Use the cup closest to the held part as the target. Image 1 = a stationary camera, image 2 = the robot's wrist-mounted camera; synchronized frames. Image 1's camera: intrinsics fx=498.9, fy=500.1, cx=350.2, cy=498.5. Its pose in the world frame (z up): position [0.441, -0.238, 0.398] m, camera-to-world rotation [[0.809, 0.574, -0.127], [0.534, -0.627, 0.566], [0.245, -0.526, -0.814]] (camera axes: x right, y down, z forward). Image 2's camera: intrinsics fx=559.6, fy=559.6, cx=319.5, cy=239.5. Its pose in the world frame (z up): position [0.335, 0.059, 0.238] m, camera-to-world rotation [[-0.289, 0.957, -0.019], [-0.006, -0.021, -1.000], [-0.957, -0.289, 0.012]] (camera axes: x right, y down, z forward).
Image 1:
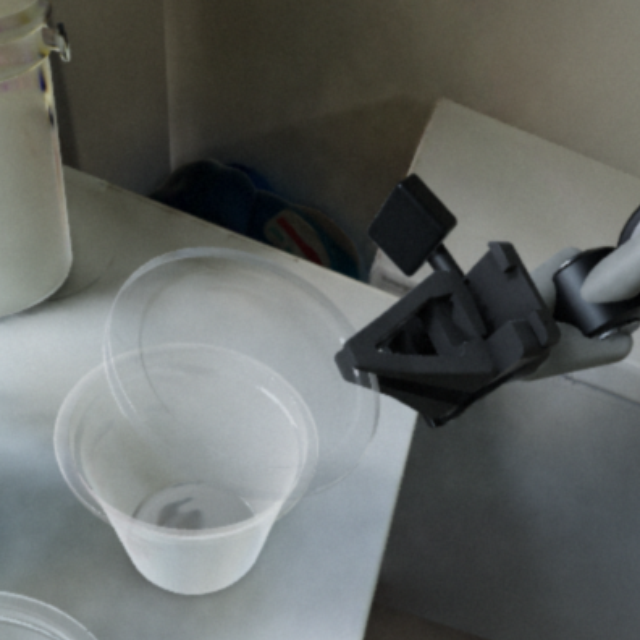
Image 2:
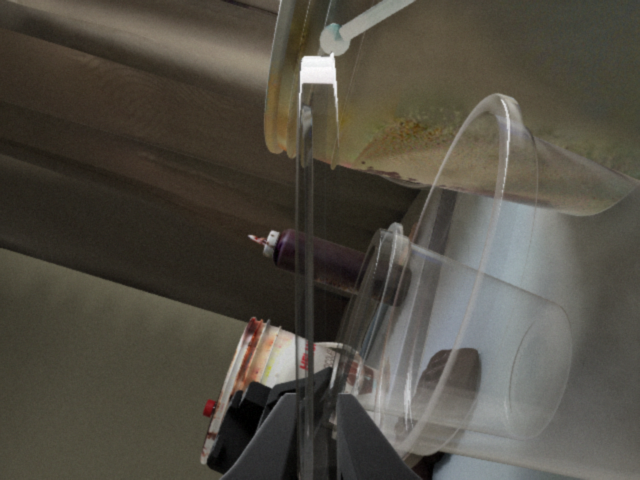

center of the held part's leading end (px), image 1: [257, 371]
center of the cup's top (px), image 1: [196, 429]
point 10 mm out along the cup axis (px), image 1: [195, 415]
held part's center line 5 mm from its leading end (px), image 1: [260, 364]
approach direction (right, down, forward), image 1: [-0.25, 0.53, 0.81]
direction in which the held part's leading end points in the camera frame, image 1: [-0.48, 0.35, 0.81]
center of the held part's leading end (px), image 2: [330, 291]
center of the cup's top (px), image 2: [428, 276]
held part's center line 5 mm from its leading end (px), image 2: [312, 291]
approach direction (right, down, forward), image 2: [0.96, 0.29, -0.01]
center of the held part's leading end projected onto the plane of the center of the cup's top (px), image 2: [433, 322]
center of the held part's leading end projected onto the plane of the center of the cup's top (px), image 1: [251, 414]

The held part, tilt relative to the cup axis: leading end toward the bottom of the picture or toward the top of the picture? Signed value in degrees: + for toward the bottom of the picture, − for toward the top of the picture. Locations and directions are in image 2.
-17

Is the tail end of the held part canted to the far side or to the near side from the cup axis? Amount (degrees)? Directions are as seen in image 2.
near side, 1°

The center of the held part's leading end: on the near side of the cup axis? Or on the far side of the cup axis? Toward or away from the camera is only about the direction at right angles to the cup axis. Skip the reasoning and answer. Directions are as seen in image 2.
near side

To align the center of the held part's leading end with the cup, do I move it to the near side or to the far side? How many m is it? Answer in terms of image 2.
far side, 0.0258 m

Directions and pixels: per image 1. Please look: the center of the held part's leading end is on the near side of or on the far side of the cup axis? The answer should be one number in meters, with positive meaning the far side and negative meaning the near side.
0.0127

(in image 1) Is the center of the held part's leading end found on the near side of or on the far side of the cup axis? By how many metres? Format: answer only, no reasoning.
far side, 0.0127 m
